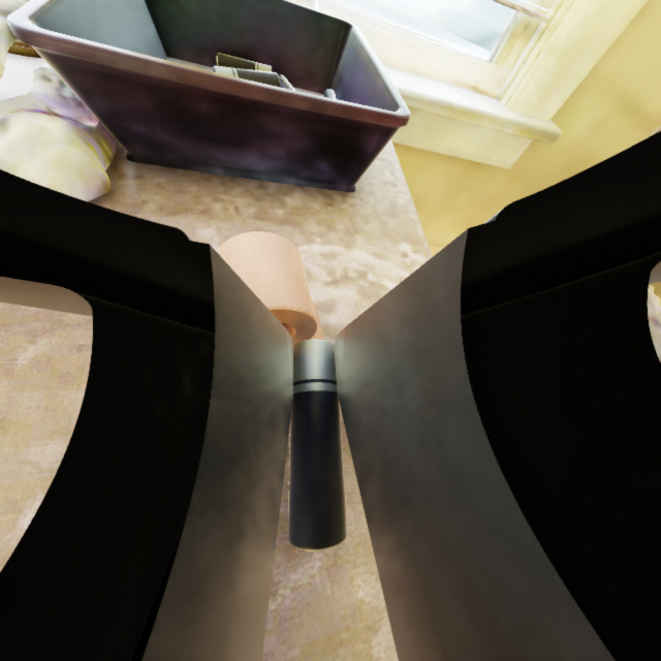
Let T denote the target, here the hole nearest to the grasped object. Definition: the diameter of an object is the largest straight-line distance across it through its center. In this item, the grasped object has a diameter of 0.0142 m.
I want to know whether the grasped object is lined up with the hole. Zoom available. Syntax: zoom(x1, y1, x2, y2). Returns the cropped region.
zoom(150, 250, 420, 520)
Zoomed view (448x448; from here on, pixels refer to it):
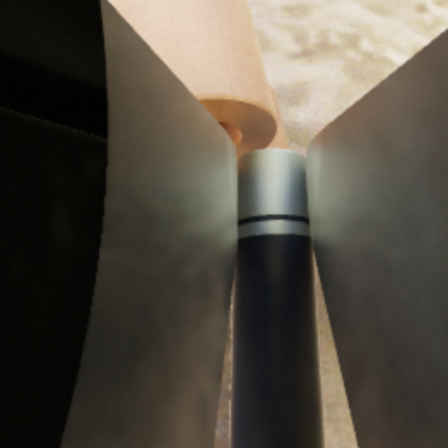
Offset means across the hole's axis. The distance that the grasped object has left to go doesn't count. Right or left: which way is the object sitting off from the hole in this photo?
right
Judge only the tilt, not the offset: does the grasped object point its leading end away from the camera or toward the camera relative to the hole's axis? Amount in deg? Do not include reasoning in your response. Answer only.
1° toward
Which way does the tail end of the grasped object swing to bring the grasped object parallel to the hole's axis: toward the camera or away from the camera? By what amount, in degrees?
1° toward
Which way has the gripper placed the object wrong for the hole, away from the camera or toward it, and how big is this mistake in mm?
Away from the camera, 5 mm.
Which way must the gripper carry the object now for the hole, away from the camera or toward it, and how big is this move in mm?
Toward the camera, 5 mm.
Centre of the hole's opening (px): (199, 142)
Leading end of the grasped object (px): (271, 156)
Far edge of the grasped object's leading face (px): (271, 169)
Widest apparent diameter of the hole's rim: 87 px
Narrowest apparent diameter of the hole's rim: 39 px
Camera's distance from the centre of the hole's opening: 7.6 cm
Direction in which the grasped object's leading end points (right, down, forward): [-0.05, -0.90, 0.43]
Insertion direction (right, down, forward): [-0.23, -0.87, 0.43]
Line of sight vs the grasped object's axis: 68°
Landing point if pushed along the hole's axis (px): (268, 140)
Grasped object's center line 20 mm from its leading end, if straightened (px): (295, 260)
